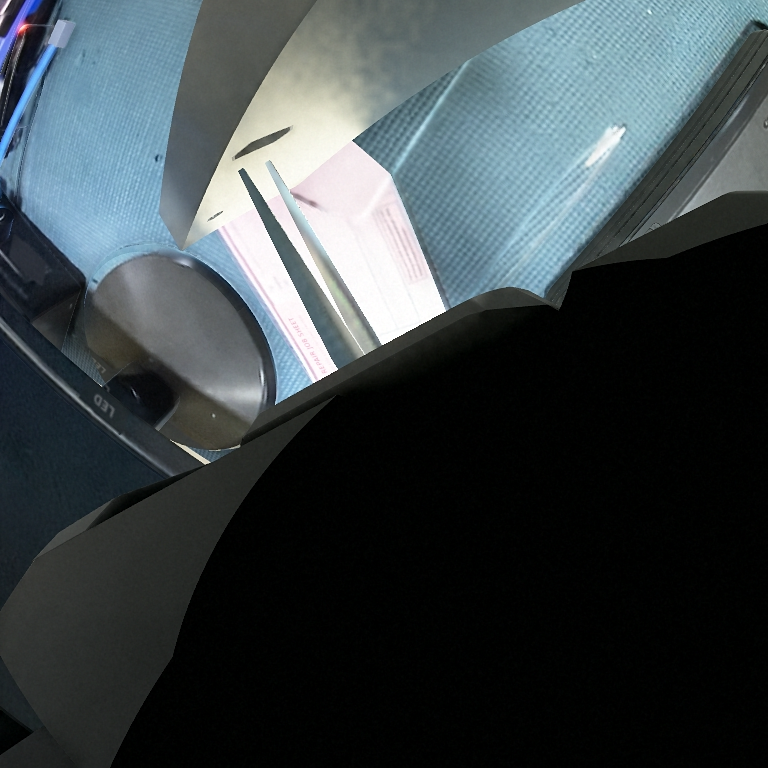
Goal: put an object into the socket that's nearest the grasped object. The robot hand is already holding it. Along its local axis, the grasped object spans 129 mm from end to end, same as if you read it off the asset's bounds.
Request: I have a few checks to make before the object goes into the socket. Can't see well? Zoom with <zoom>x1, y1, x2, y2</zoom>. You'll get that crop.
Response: <zoom>160, 80, 350, 270</zoom>
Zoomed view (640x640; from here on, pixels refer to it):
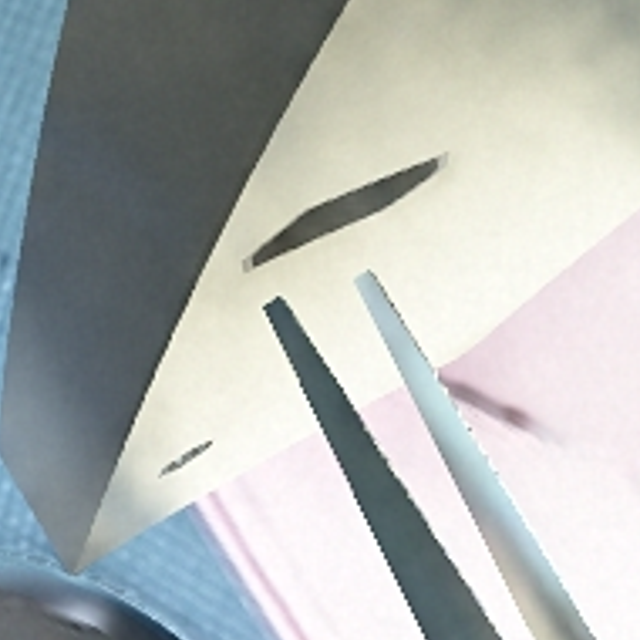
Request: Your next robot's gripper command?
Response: Tilt the object's rear end 14 degrees away from the camera, pivoting on its leading end. Move the object 5 mm right. Then guide it straight in.
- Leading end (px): [317, 286]
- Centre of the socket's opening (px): [346, 210]
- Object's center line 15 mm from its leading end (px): [408, 445]
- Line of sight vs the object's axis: 63 degrees
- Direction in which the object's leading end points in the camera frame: [-0.49, -0.85, -0.17]
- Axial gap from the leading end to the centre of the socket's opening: 4 mm
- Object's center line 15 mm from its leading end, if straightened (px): [415, 453]
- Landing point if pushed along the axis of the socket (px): [291, 242]
